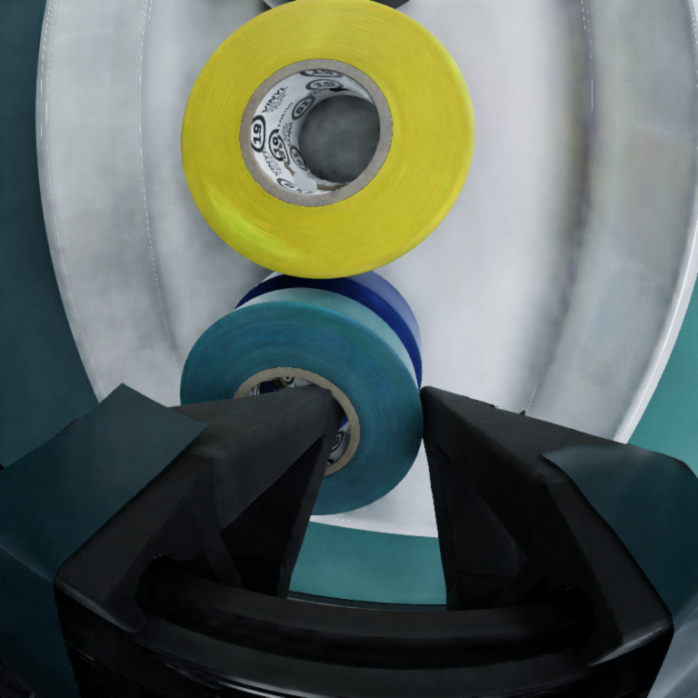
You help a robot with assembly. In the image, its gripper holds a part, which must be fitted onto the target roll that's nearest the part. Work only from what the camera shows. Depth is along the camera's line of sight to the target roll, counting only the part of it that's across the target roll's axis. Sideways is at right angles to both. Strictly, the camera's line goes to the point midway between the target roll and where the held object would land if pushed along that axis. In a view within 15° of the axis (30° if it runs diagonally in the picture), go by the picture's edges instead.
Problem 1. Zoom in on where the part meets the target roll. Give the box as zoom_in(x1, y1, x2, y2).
zoom_in(130, 170, 520, 560)
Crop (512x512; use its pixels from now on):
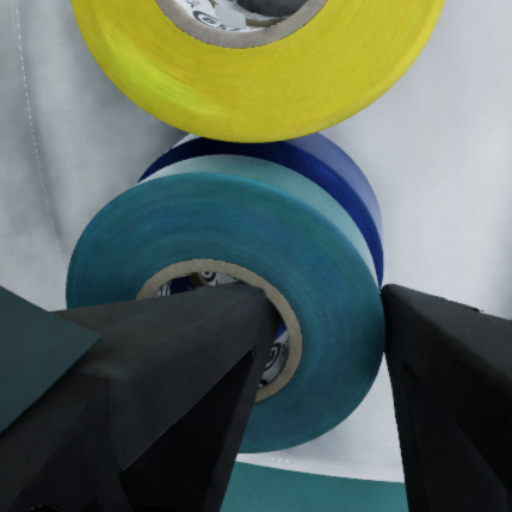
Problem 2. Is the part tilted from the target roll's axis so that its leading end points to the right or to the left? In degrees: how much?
1.2° left
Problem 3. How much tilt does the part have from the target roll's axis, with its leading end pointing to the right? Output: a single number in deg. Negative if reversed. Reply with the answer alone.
-1.2
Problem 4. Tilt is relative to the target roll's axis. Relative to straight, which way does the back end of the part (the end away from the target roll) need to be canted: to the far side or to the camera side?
Far side
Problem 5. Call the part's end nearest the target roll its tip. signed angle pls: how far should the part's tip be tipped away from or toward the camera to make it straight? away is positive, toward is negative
-9.6°
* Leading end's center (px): (231, 298)
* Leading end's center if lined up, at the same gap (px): (230, 298)
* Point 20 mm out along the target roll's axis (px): (224, 310)
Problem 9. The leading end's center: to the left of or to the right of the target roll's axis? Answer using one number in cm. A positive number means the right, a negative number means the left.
+0.03
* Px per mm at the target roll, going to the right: 3.6
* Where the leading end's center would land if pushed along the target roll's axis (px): (246, 266)
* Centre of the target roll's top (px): (245, 266)
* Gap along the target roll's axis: 1.50 cm
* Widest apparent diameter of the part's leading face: 283 px
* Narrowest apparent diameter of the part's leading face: 245 px
